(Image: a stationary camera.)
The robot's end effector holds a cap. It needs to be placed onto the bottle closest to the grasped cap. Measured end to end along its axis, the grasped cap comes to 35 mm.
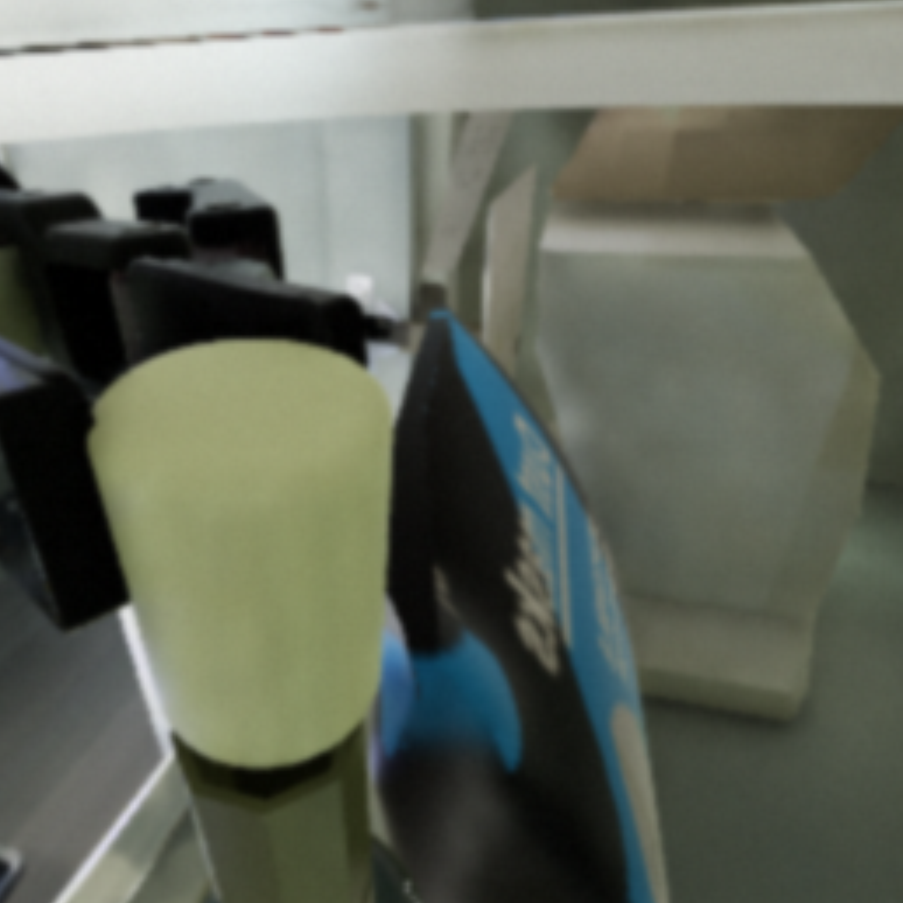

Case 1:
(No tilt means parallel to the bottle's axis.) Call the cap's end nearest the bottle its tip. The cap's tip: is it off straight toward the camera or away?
Away, by 3.9°.
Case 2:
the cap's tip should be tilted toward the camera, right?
yes
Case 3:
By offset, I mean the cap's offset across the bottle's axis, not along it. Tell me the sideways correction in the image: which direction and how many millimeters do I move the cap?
Left, 1 mm
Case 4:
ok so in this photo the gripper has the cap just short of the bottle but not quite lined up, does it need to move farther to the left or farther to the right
farther to the left
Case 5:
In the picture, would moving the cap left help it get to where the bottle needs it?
Yes
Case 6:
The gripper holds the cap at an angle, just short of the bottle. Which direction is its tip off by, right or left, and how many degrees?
Left, 2.6 degrees
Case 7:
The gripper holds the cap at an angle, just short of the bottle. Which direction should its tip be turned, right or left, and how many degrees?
Right, 2.6 degrees
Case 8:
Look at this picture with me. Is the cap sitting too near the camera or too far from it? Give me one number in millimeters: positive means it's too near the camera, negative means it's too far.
-5 mm
